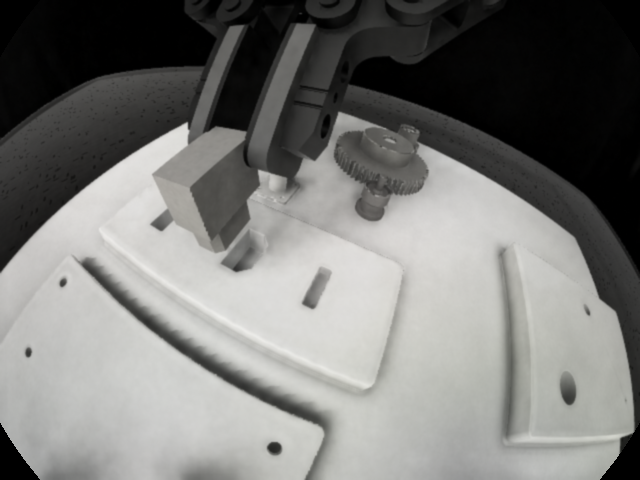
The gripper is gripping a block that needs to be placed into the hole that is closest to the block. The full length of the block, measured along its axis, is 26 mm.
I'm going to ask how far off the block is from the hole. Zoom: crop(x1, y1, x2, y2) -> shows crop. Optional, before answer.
crop(110, 90, 330, 310)
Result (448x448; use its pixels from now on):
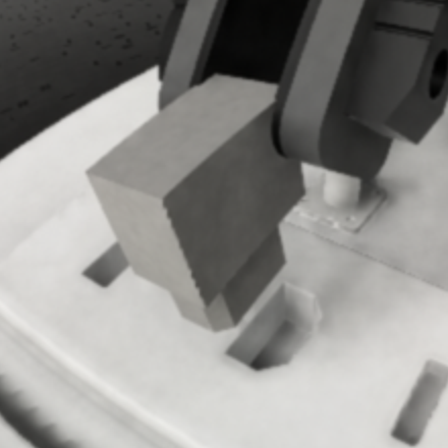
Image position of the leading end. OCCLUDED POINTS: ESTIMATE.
(238, 283)
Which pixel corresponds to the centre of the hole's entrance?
(279, 327)
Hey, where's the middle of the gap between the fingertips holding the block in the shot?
(285, 97)
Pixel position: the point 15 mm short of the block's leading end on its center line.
(212, 201)
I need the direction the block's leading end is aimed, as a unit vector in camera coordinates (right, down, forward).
[-0.05, 0.61, 0.79]
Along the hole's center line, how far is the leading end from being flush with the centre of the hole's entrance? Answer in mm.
16.7 mm
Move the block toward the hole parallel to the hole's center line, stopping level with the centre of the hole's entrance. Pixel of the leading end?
(247, 353)
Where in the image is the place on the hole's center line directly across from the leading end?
(277, 256)
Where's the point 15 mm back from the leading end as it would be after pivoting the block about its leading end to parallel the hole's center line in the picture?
(230, 197)
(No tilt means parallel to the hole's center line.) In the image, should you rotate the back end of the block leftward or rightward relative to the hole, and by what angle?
Rightward, 9°
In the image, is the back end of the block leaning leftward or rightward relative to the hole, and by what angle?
Leftward, 9°
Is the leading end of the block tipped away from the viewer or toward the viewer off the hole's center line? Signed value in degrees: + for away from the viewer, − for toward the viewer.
+1
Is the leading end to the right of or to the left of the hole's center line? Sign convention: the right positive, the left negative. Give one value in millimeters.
-5.9
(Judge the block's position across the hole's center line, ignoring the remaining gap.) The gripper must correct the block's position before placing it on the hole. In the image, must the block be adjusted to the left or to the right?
To the right
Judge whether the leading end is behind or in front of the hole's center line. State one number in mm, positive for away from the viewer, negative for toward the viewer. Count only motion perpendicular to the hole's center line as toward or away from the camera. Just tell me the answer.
-4.9
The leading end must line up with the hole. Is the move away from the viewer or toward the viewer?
away
